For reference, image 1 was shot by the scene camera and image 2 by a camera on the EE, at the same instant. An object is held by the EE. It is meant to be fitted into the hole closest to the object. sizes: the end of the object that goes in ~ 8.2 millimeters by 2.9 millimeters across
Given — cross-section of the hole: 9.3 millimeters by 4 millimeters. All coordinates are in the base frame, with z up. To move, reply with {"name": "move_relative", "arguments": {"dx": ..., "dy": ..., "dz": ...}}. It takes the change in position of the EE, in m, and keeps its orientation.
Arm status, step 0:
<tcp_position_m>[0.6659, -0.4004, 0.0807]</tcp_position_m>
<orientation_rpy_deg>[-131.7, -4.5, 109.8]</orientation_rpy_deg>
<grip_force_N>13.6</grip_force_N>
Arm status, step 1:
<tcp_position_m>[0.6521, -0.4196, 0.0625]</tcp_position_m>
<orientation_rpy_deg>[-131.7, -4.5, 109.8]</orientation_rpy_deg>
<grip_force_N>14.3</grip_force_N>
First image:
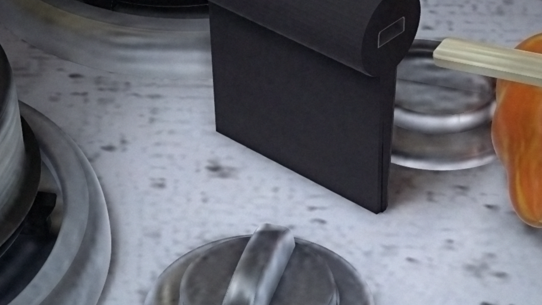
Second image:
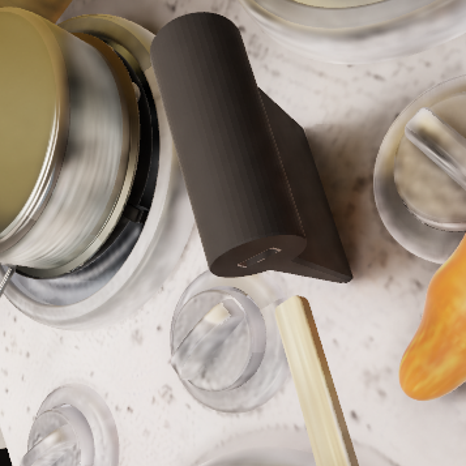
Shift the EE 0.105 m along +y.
{"name": "move_relative", "arguments": {"dx": 0.0000, "dy": 0.1050, "dz": 0.0000}}
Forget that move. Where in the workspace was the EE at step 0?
[0.6659, -0.4004, 0.0807]
